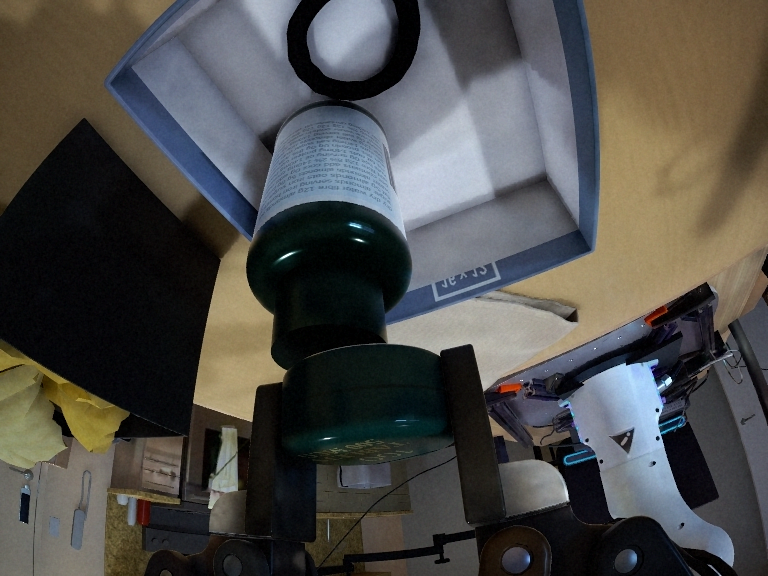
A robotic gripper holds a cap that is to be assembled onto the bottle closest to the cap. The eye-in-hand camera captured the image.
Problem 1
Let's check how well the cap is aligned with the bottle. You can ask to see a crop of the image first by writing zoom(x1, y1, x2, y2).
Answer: zoom(160, 240, 470, 550)
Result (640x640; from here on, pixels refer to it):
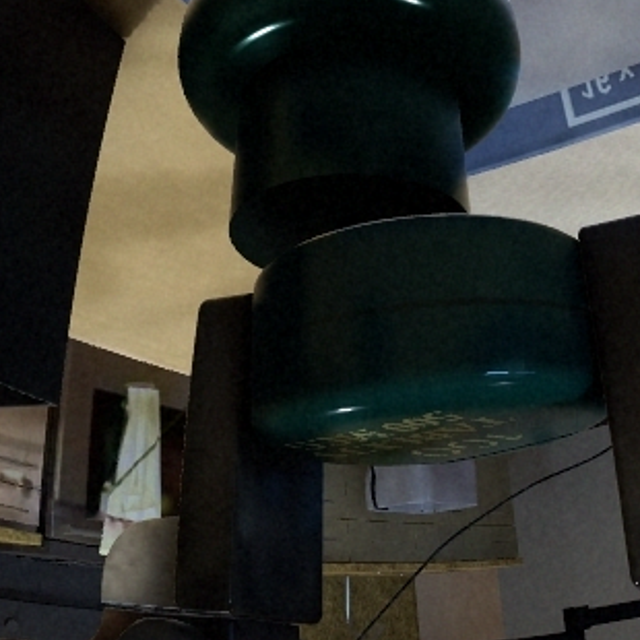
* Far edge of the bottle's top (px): (357, 287)
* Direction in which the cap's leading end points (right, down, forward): [-0.11, -0.81, 0.58]
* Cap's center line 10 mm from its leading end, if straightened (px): (431, 370)
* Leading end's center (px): (424, 289)
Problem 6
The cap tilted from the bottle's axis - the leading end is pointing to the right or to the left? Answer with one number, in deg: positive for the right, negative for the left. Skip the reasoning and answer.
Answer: -1.1
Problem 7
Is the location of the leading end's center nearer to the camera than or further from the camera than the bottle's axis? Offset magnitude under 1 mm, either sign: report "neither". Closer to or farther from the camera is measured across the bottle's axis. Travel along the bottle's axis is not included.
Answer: Nearer
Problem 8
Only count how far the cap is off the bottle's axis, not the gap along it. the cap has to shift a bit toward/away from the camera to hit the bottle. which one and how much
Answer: away, 4.2 mm
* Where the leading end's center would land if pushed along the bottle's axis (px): (419, 220)
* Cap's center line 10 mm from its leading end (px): (433, 371)
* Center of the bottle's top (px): (351, 238)
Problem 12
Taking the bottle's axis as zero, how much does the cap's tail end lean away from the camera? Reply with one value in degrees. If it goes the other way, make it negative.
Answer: 1.6
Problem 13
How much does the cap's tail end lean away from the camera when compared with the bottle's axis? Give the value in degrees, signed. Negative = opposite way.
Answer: 1.6
